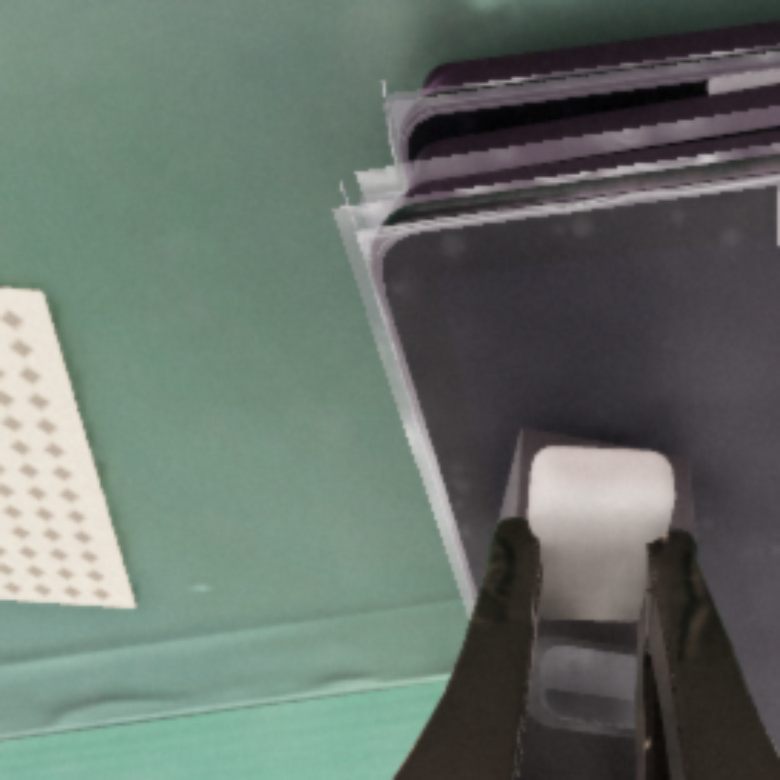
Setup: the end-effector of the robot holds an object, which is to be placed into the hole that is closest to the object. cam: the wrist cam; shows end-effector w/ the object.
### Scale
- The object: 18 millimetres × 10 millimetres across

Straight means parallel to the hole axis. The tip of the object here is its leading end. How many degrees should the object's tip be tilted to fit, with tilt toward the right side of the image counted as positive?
-8°
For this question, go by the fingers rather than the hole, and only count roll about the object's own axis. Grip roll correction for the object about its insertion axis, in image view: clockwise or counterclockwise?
clockwise
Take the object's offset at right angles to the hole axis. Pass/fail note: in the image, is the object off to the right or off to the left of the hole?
Off to the left
